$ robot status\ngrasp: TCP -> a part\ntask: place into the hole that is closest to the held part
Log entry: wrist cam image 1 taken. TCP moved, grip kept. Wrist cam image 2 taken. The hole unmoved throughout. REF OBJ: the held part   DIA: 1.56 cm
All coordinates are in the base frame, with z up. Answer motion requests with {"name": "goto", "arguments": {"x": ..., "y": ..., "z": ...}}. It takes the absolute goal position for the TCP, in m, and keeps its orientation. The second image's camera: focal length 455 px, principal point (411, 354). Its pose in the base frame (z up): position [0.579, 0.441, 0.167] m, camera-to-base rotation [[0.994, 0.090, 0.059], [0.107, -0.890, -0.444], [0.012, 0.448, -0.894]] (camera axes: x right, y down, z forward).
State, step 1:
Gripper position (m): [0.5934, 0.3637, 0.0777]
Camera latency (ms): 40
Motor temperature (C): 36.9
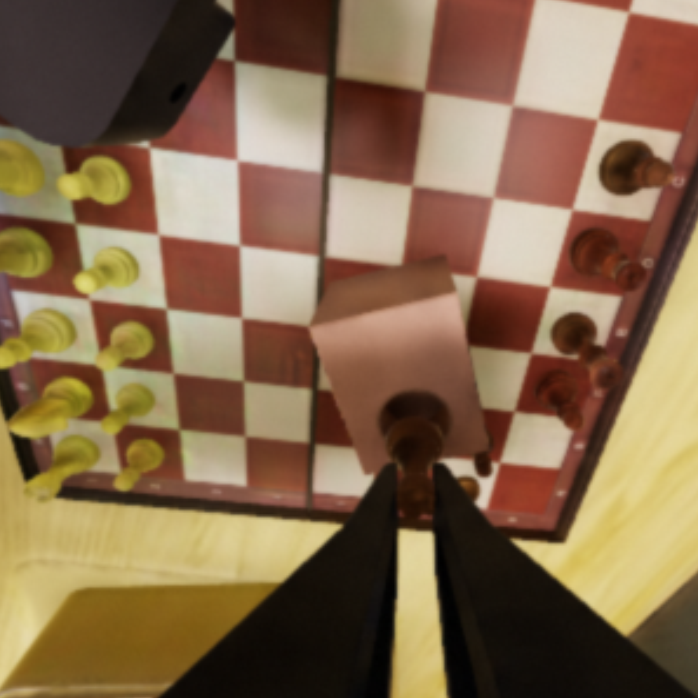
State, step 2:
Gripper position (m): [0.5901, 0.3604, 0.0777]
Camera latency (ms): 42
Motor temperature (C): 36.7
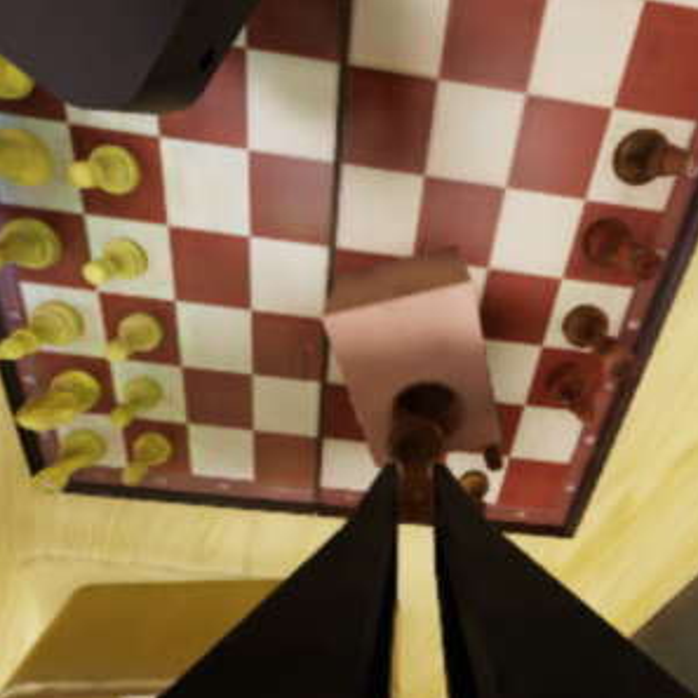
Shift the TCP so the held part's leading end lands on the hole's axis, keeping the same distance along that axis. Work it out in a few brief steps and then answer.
Now at [0.5901, 0.3604, 0.0777]
Move by [0.0035, 0.0032, 0.0000]
x: 0.5901 + 0.0035 = 0.5936
y: 0.3604 + 0.0032 = 0.3636
z: 0.0777 + 0.0000 = 0.0777
=> {"name": "goto", "arguments": {"x": 0.5936, "y": 0.3636, "z": 0.0777}}
